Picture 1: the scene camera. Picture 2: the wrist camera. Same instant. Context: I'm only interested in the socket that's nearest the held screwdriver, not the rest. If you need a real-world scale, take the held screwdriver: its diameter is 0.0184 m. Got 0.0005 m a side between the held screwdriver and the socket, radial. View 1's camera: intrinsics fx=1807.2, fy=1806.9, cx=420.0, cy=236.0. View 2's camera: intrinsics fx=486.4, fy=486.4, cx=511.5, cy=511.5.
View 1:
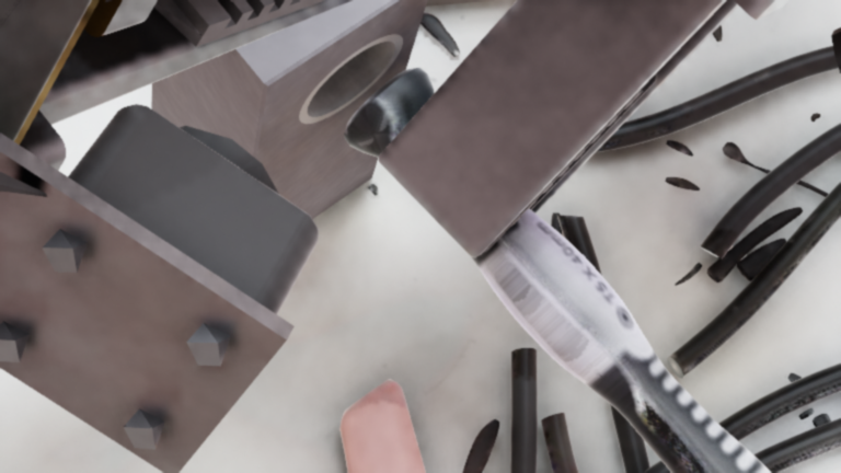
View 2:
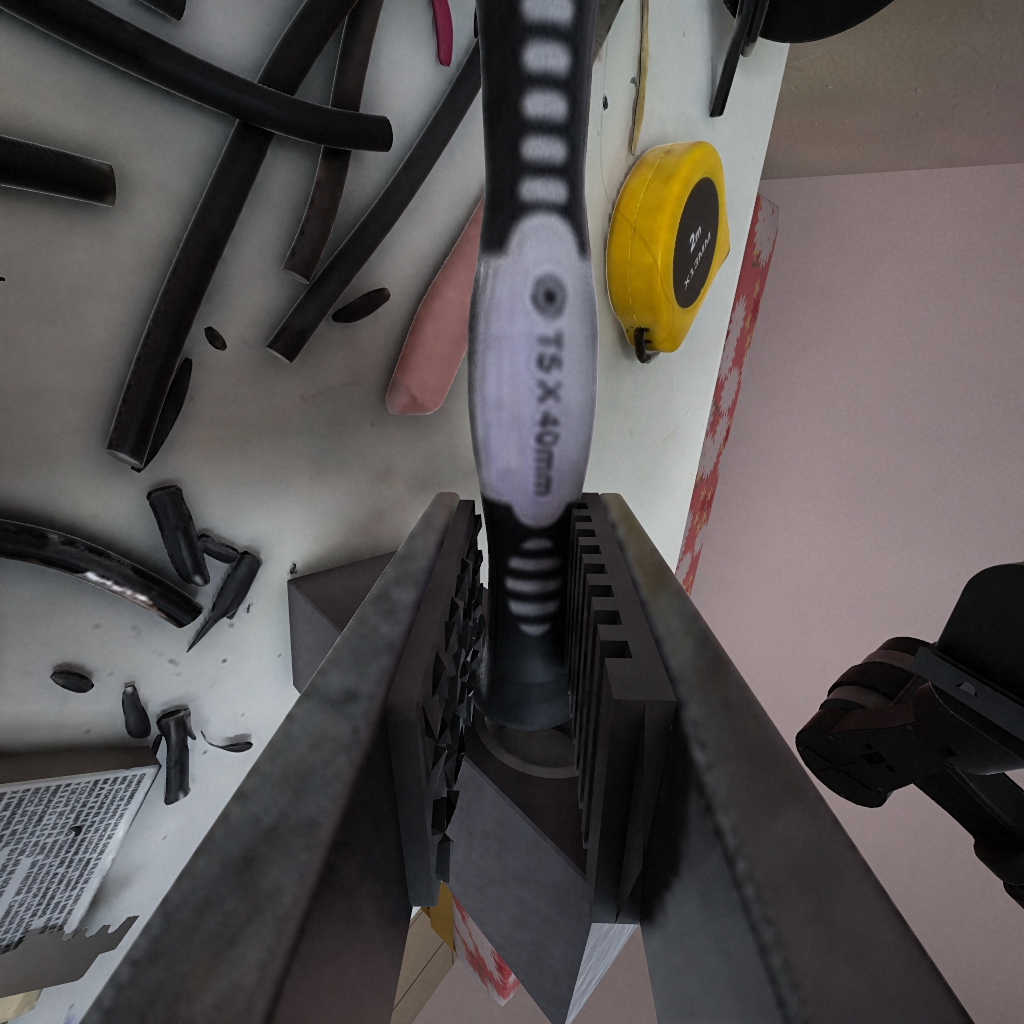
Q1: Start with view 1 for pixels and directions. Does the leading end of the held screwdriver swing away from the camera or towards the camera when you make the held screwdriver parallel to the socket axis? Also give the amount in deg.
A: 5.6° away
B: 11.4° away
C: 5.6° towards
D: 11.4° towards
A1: A

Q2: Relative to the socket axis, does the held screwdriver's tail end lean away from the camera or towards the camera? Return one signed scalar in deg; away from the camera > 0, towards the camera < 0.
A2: +5.6

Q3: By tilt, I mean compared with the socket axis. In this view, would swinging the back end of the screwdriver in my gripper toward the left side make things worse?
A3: No

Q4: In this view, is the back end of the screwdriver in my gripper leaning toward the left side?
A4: No

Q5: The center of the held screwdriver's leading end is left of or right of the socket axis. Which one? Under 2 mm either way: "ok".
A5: ok

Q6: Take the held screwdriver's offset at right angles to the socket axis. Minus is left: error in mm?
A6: 1.4 mm

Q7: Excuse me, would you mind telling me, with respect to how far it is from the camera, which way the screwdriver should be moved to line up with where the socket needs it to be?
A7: Nearer the camera

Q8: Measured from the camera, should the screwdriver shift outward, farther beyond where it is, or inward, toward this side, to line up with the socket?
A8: Inward
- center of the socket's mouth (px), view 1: x=351, y=79
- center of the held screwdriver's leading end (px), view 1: x=377, y=97
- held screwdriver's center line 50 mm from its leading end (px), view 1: x=573, y=309
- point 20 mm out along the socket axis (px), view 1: x=423, y=166
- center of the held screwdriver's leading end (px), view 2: x=528, y=693
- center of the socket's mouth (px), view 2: x=543, y=717
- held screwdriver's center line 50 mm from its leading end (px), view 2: x=533, y=362
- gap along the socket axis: 4.7 mm
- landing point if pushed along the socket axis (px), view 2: x=524, y=716
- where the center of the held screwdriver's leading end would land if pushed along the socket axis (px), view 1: x=360, y=77
